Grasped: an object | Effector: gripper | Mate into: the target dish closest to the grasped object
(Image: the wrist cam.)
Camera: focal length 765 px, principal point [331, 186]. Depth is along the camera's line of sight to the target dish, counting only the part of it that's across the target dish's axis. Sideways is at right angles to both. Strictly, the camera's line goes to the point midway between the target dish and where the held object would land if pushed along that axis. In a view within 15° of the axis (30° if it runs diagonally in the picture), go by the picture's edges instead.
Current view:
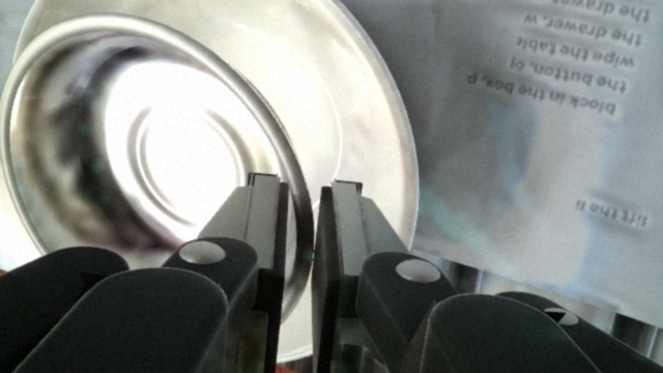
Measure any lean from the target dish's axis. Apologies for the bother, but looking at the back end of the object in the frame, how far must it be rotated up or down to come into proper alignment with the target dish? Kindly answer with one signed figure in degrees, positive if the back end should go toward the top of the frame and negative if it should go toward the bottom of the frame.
+4°
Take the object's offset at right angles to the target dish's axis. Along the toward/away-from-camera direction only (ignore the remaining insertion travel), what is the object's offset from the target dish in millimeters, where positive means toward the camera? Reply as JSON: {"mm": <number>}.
{"mm": 12}
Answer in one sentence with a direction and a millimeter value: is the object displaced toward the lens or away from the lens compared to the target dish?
It is displaced 12 mm toward the lens.
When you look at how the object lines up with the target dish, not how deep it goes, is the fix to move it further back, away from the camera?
Yes
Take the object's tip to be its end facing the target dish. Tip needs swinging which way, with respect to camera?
Away from the camera.
